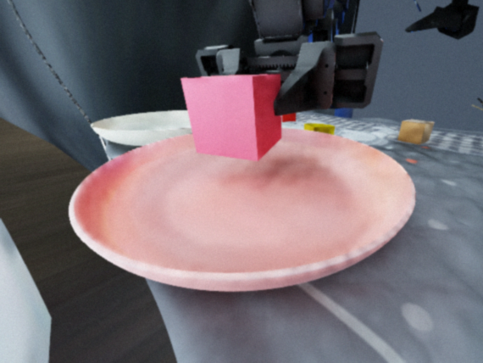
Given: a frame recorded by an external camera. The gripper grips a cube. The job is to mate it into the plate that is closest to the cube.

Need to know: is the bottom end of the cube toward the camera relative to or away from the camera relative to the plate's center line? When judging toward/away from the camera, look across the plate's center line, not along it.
away

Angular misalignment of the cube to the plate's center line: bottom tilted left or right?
right

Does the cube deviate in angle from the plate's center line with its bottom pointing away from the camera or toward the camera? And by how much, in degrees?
away, 3 deg

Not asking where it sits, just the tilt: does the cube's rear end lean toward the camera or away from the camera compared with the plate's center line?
toward
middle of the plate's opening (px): (254, 154)
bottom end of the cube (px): (242, 145)
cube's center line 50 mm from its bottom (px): (235, 77)
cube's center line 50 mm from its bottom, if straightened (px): (238, 77)
